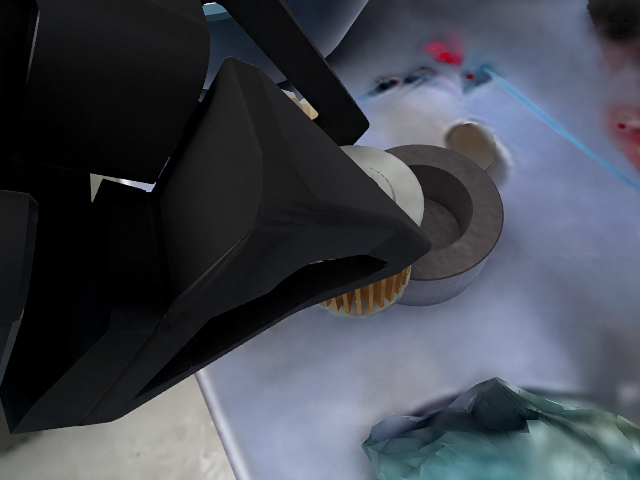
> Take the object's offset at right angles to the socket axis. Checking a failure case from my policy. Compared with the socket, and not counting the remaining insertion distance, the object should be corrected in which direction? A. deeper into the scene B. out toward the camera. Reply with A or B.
A
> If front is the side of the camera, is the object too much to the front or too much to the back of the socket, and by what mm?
Too much to the front, 32.2 mm.
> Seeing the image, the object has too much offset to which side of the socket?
The left
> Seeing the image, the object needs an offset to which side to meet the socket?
The right
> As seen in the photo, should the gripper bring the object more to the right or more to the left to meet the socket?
It should bring it more to the right.
